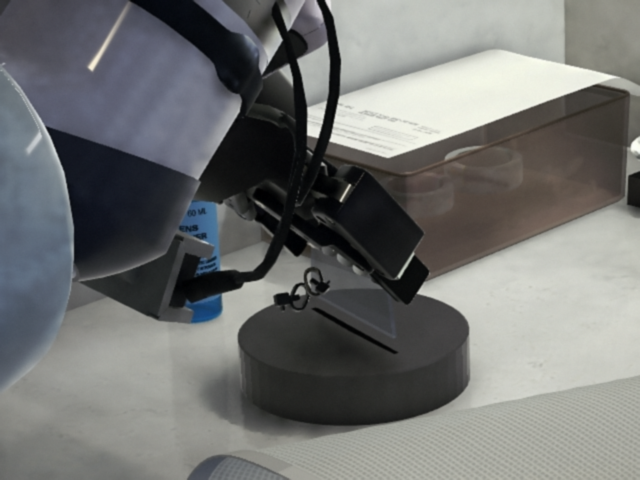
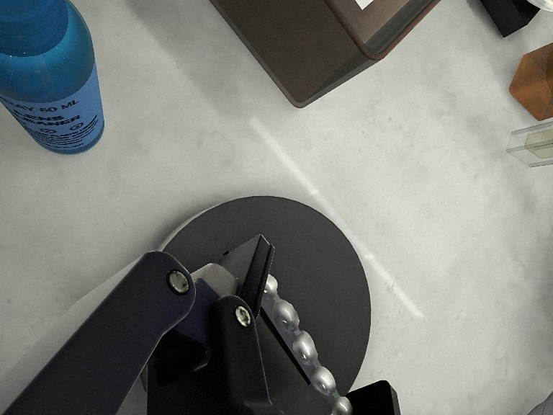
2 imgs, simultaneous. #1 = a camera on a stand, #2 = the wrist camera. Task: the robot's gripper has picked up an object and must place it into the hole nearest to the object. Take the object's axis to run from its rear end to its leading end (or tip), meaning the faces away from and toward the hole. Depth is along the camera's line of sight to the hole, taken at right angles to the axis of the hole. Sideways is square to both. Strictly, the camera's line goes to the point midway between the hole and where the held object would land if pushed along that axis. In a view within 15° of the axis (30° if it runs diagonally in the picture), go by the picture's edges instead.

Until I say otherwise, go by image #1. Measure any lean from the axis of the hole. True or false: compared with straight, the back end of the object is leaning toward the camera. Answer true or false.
true
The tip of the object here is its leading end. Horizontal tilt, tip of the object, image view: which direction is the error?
Right
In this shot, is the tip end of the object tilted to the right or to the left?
It's tilted to the right.
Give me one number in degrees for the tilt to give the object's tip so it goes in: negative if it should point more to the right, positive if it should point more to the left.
+3.1°
